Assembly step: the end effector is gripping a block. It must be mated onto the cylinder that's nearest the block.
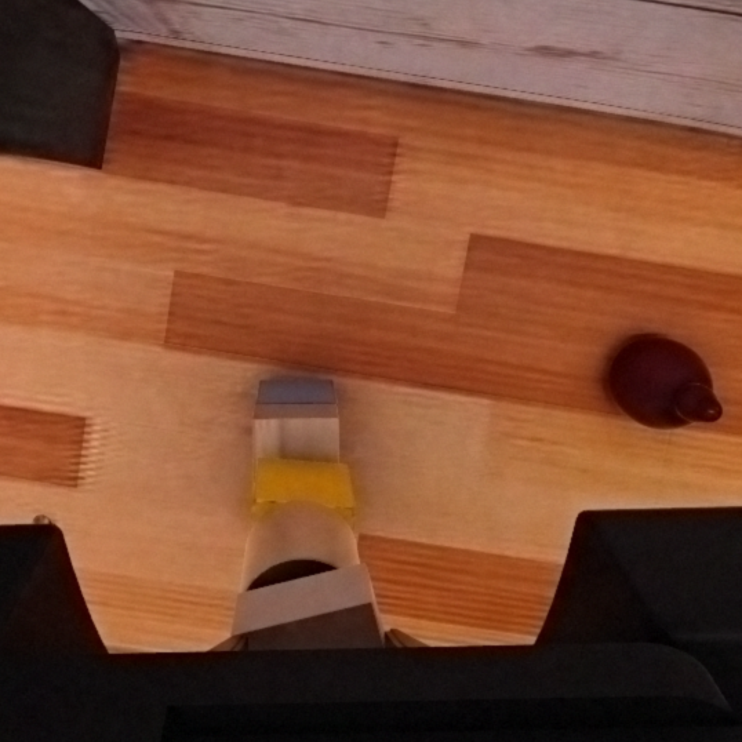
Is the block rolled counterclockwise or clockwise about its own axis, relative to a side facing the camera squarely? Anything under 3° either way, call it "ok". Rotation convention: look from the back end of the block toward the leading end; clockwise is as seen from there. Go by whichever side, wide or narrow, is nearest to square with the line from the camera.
Counterclockwise
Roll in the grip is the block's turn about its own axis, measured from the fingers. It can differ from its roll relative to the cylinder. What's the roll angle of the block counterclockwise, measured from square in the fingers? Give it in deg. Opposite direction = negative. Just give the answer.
+13
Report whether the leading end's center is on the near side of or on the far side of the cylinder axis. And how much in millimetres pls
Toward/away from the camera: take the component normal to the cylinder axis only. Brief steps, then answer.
Leading end at (317, 636), cylinder at (302, 620)
Gap along the axis ≈ 5.1 mm
Pushed straight on, it lands at (316, 622)
Its miss has a component of 2.1 px to the far side
Scale that way ≈ 4.08 px/mm
Offset = 2.1 / 4.08 = 0.5 mm
Answer: 0.5 mm to the far side
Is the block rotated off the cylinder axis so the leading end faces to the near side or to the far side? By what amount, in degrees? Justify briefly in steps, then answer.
If it were straight, the block would be seen about 35° from end-on
It's seen about 35° from end-on
Its back end leans 35 - 35 = 0°
Answer: 0°
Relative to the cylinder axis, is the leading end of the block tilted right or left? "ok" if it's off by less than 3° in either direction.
ok
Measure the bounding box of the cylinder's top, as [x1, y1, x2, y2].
[236, 557, 368, 681]
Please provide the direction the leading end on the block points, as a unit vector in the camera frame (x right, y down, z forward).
[0.01, -0.11, 0.99]
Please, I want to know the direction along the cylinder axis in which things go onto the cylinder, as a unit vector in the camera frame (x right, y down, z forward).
[0.00, -0.10, 0.99]
